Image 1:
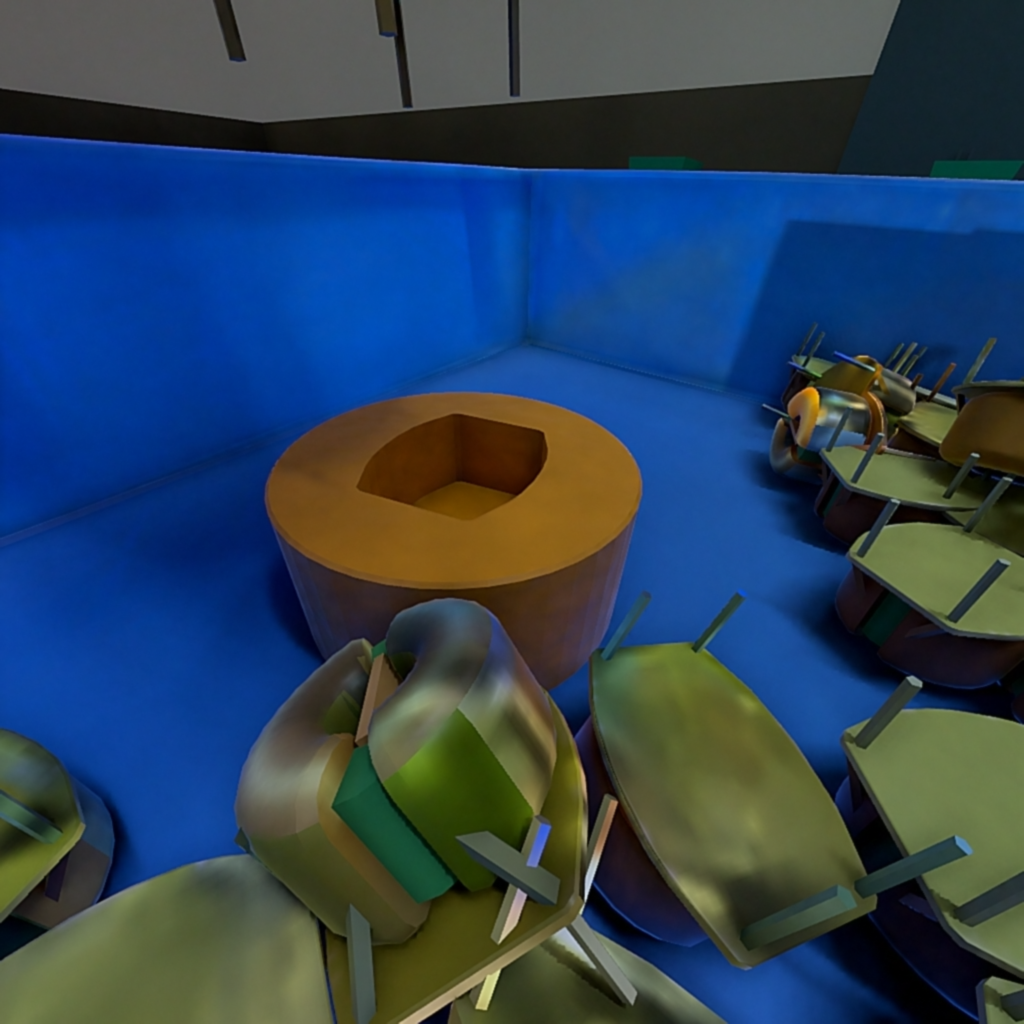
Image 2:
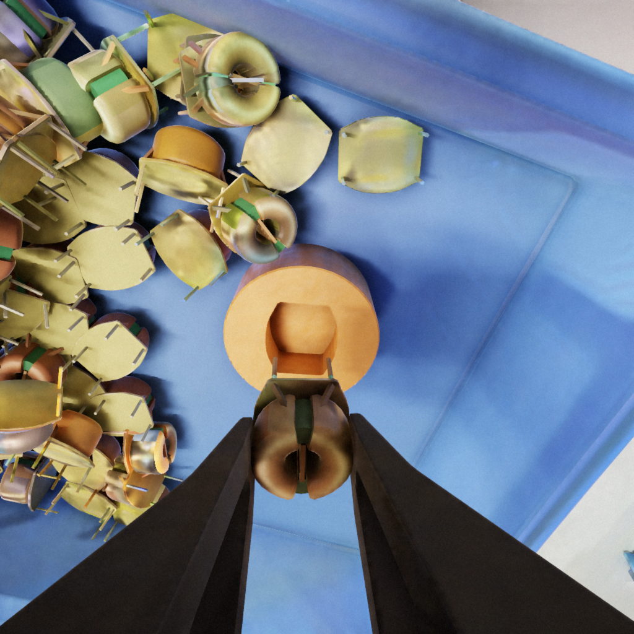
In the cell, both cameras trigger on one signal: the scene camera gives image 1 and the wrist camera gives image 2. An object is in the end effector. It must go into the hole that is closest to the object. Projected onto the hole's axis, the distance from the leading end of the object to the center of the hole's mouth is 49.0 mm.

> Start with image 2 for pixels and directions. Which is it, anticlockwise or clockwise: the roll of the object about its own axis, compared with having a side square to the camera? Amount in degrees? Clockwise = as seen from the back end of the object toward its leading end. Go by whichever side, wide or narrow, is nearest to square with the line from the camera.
3.1 deg clockwise

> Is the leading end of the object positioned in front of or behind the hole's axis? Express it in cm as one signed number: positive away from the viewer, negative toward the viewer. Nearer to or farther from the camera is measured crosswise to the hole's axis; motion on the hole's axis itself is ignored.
-0.78

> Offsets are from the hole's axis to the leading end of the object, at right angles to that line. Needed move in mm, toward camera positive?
-7.8 mm

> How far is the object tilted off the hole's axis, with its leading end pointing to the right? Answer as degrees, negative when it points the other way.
-3.3
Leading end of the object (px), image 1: (400, 81)
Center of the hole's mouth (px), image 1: (460, 456)
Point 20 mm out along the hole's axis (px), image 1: (456, 345)
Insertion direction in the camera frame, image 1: [-0.03, 0.81, 0.59]
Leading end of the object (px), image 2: (300, 397)
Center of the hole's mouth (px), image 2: (301, 340)
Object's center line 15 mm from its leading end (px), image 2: (301, 429)
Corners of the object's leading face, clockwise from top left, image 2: (273, 356), (330, 357), (325, 433), (273, 433)
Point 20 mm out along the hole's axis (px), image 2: (299, 366)
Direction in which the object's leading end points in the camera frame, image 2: [-0.05, -0.44, 0.90]
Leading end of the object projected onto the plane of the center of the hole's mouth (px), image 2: (305, 324)
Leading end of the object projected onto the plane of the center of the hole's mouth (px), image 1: (434, 475)

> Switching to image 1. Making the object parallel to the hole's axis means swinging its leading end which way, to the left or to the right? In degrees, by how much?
3.1 deg left
